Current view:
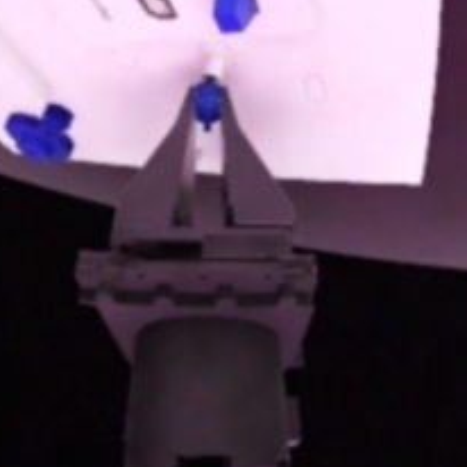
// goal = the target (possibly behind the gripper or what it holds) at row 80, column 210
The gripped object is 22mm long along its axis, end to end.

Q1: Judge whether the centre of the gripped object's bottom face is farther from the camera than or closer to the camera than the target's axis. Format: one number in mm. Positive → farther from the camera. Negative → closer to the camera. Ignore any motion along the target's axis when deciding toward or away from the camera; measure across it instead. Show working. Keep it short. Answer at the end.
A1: Leading end at (208, 89), target at (210, 80)
Gap along the axis ≈ 2.5 mm
Pushed straight on, it lands at (209, 85)
Its miss has a component of 4.8 px farther from the camera
Scale that way ≈ 1.17 px/mm
Offset = 4.8 / 1.17 = 4.1 mm
Answer: +4.1

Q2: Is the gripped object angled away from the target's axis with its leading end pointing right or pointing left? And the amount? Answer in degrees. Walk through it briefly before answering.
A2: Leading end at (208, 89)
20 mm back along its center line: (207, 127)
If it were straight, that would be at (197, 126)
The difference has a component of 9.7 px right
At about 2.26 px/mm, that's 9.7 / 2.26 = 4.3 mm
Its rear end leans asin(4.3 / 20) = 12° that way, so its leading end points left
Answer: Left, 12 degrees
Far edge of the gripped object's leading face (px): (206, 97)
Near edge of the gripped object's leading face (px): (210, 81)
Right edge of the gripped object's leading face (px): (222, 91)
